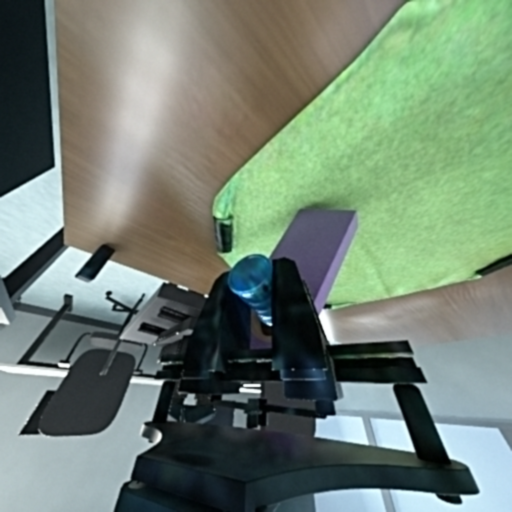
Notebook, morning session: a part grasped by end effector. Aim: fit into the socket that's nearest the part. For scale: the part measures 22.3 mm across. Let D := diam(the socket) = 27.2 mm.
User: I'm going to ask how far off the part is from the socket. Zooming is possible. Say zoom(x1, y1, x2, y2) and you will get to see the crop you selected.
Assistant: zoom(240, 260, 370, 390)
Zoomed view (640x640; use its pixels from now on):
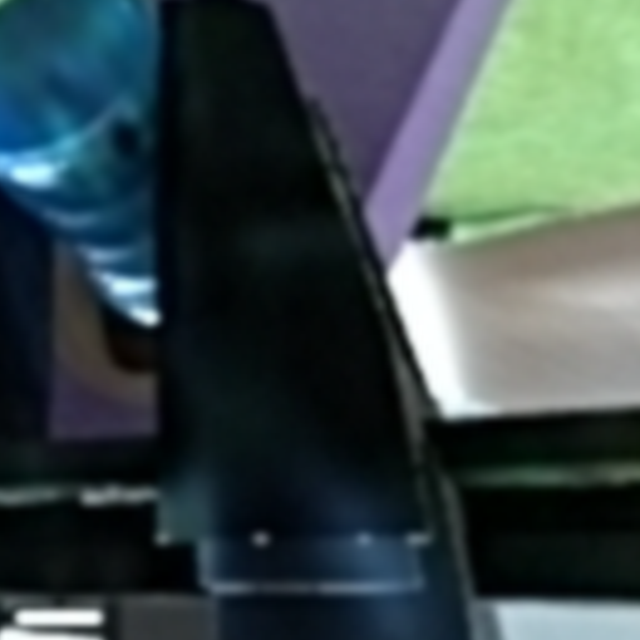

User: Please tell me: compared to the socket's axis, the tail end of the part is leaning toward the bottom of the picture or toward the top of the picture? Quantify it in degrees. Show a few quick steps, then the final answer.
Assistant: Leading end at (173, 228)
30 mm back along its center line: (64, 86)
If it were straight, that would be at (62, 104)
The difference has a component of 18.1 px toward the top of the picture
At about 8.68 px/mm, that's 18.1 / 8.68 = 2.1 mm
Its tail end leans asin(2.1 / 30) = 4° that way, so its leading end points toward the bottom of the picture
Final answer: Up, 4°
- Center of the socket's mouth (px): (154, 265)
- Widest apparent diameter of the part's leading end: 188 px
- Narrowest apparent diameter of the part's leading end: 161 px
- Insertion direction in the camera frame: [0.43, 0.59, 0.68]
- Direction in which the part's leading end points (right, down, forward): [0.42, 0.65, 0.63]
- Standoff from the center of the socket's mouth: 10.4 mm
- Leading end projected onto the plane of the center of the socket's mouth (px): (201, 260)
